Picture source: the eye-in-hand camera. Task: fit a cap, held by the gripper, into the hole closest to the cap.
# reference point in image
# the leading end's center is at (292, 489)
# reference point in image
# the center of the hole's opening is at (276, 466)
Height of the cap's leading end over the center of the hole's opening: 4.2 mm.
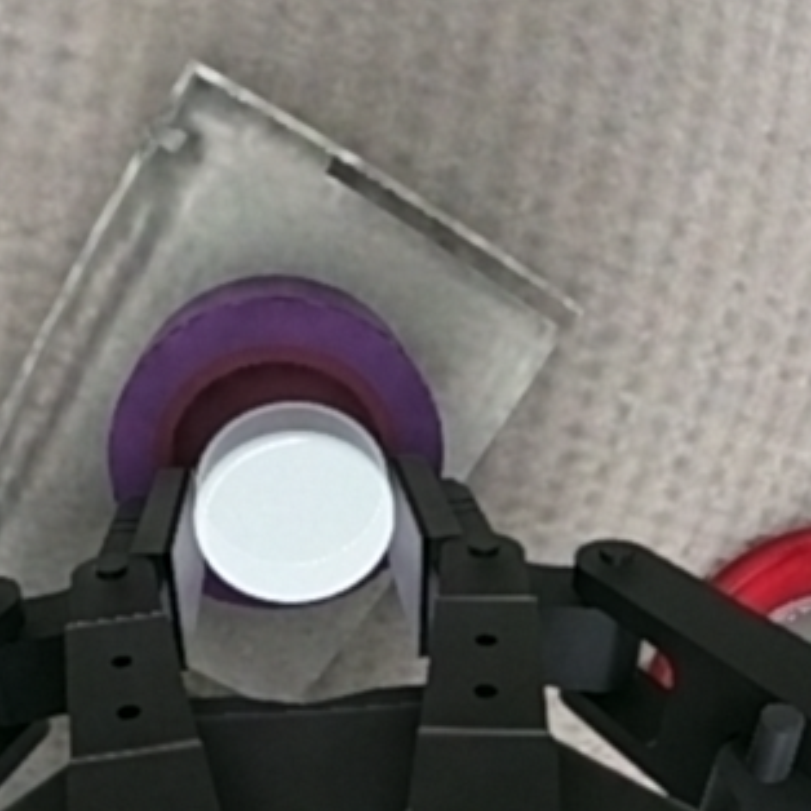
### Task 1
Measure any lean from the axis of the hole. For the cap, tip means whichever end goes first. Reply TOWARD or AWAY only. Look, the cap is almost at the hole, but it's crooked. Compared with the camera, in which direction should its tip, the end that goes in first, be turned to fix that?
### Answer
AWAY

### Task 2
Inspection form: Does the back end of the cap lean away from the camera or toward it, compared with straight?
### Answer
The back end leans 6° away from the camera.

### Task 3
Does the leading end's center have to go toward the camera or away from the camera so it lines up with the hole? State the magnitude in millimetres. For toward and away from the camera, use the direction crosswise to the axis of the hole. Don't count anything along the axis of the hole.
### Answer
toward, 3.4 mm

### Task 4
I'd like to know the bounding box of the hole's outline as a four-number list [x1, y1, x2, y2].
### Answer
[169, 362, 383, 560]

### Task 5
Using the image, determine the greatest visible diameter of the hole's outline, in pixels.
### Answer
215 px

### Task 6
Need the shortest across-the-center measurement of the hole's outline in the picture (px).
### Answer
198 px

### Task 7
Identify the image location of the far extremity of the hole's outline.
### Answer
(282, 560)

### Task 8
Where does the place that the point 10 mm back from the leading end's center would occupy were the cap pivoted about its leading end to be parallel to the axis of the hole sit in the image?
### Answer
(294, 511)

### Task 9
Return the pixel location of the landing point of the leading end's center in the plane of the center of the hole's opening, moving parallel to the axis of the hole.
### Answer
(291, 480)
